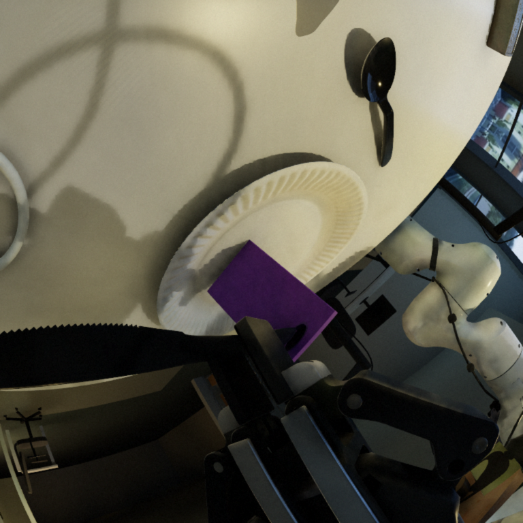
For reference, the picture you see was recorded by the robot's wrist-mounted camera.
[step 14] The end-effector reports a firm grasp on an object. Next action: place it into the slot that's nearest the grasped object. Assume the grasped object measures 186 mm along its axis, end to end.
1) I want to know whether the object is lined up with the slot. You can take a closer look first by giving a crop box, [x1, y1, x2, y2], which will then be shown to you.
[240, 300, 340, 400]
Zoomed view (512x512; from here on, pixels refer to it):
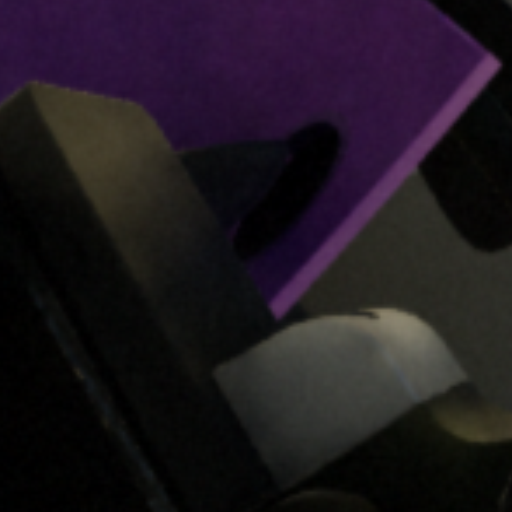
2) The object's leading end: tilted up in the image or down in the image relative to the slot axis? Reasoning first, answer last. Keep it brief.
Leading end at (256, 193)
50 mm back along its center line: (102, 223)
If it were straight, that would be at (117, 186)
The difference has a component of 38.0 px down in the image
At about 9.98 px/mm, that's 38.0 / 9.98 = 3.8 mm
Its rear end leans asin(3.8 / 50) = 4° that way, so its leading end points up in the image
Answer: up
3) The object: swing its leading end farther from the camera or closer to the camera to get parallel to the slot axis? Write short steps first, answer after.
If it were straight, the object would be seen about 16° from end-on
It's seen about 18° from end-on
Its rear end leans 18 - 16 = 2° farther from the camera, so its leading end points closer to the camera
Answer: farther
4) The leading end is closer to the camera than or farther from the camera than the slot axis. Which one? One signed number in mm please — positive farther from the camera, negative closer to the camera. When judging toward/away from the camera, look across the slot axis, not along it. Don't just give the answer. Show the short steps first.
Leading end at (256, 193), slot at (272, 196)
Gap along the axis ≈ 0.9 mm
Pushed straight in, it lands at (258, 193)
Its miss has a component of 13.4 px farther from the camera
Scale that way ≈ 7.17 px/mm
Offset = 13.4 / 7.17 = 1.9 mm
Answer: 1.9
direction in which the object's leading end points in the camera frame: [0.41, 0.21, 0.89]
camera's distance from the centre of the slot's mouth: 18.3 cm
